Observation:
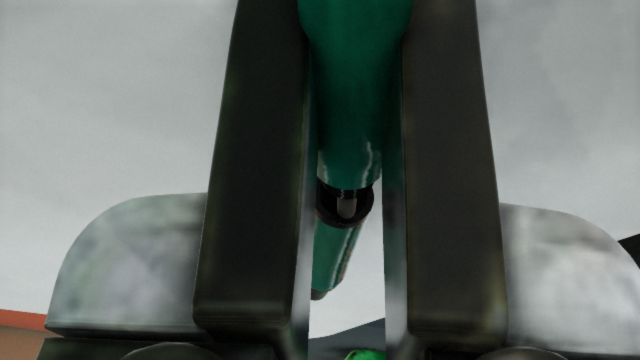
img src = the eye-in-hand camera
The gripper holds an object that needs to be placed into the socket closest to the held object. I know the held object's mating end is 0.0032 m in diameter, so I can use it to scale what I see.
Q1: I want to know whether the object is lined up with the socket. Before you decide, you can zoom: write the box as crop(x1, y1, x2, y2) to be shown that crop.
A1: crop(240, 100, 430, 290)
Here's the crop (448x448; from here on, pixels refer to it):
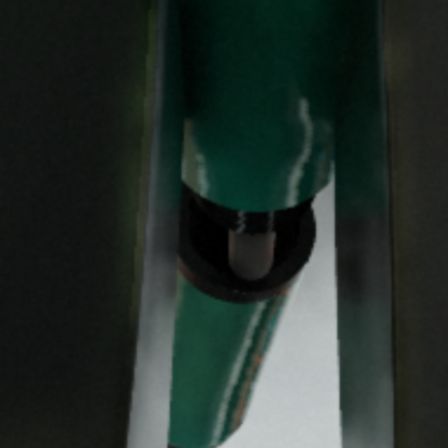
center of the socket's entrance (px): (242, 223)
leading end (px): (251, 259)
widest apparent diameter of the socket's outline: 114 px
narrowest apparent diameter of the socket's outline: 100 px
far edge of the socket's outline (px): (257, 175)
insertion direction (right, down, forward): [-0.10, 0.47, 0.88]
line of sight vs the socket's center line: 28°
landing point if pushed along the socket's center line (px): (249, 264)
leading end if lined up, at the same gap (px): (244, 218)
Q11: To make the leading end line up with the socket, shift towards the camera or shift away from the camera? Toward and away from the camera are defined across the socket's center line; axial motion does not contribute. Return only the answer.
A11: away
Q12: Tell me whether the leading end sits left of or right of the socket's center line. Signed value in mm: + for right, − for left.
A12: +1.4
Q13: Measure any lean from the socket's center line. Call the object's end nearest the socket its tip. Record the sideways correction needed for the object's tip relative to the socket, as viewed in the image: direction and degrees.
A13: Left, 5°
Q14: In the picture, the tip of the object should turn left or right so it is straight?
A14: left
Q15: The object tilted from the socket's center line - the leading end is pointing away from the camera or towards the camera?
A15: away
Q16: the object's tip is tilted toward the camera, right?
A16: no
